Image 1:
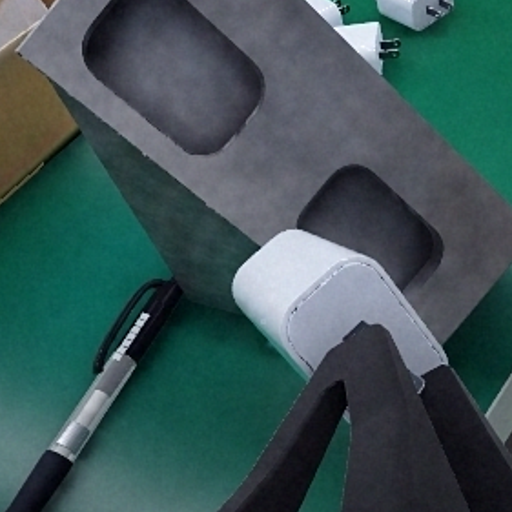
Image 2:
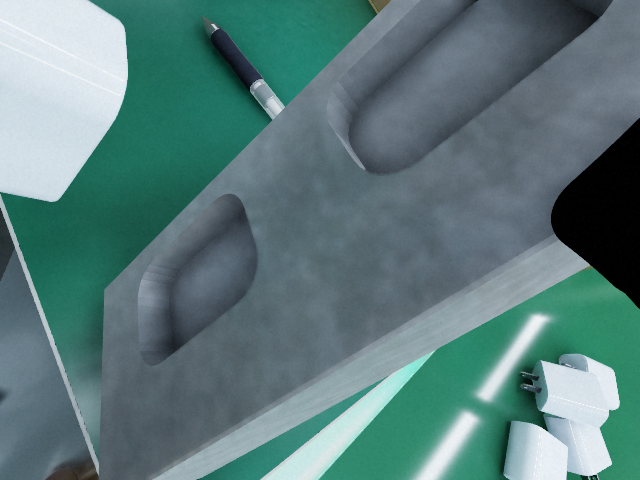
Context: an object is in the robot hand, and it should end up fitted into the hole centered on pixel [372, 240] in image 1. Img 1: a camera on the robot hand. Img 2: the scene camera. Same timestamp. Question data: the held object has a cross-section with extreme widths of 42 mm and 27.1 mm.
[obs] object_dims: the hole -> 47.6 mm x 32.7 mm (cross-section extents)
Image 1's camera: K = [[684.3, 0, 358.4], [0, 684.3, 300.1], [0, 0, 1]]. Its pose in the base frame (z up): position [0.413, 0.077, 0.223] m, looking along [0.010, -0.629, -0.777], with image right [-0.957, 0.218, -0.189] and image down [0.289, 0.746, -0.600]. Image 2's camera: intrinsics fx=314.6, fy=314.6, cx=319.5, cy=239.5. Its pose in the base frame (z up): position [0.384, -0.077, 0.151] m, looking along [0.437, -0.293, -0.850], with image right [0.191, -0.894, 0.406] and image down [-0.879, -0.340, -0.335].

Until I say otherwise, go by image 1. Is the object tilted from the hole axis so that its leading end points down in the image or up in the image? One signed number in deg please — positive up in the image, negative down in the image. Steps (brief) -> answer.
Leading end at (305, 306)
20 mm back along its center line: (332, 325)
If it were straight, that would be at (320, 328)
The difference has a component of 1.3 px up in the image
At about 3.88 px/mm, that's 1.3 / 3.88 = 0.3 mm
Its back end leans asin(0.3 / 20) = 1° that way, so its leading end points down in the image
Final answer: -1
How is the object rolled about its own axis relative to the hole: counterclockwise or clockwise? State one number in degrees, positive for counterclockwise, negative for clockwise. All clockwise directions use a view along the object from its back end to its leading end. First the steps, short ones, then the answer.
Across its leading end, its midline runs from (268, 340) to (342, 273)
Matched to the hole, that would run from (275, 346) to (335, 267)
So it's rolled about 11° clockwise
Final answer: -11
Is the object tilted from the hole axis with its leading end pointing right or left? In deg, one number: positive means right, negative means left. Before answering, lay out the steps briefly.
Leading end at (305, 306)
20 mm back along its center line: (332, 325)
If it were straight, that would be at (320, 328)
The difference has a component of 12.3 px right
At about 3.99 px/mm, that's 12.3 / 3.99 = 3.1 mm
Its back end leans asin(3.1 / 20) = 9° that way, so its leading end points left
Final answer: -9
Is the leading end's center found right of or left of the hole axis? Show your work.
Leading end at (305, 306), hole at (372, 240)
Gap along the axis ≈ 31.1 mm
Pushed straight in, it lands at (287, 281)
Its miss has a component of 84.7 px left
Scale that way ≈ 3.08 px/mm
Offset = 84.7 / 3.08 = 27.5 mm
Final answer: Left
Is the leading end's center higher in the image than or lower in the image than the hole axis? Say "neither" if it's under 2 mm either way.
Lower
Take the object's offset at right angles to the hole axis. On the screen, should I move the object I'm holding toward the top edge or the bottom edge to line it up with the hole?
top
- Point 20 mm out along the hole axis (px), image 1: (390, 252)
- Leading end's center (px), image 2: (86, 118)
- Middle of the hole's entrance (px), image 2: (188, 277)
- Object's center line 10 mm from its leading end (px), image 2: (27, 95)
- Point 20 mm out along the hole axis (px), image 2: (107, 258)
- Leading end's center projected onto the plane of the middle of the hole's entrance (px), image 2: (203, 180)
